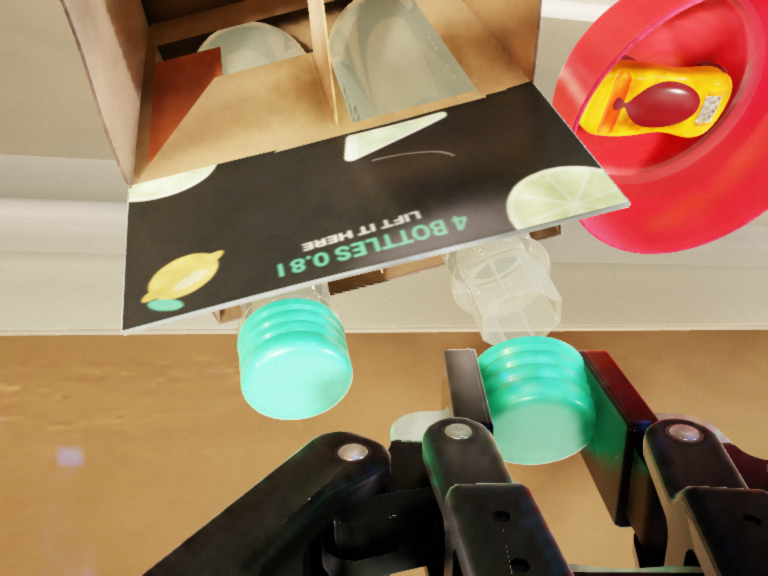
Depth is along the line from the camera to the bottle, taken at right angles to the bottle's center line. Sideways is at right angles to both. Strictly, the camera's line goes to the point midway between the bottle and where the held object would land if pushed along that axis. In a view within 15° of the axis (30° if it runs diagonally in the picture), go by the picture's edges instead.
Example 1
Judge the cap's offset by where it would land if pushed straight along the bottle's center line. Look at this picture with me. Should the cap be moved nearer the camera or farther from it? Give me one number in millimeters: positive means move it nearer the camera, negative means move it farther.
+2.8 mm
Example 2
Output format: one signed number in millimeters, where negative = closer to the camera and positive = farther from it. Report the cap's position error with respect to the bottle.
2.8
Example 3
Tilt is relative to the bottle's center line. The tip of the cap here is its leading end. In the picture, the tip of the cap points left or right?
right
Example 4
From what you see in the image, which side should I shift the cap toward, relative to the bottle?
The right
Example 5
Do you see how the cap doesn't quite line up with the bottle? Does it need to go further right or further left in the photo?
It needs to go further right.
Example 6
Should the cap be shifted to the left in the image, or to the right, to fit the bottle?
It should be shifted to the right.
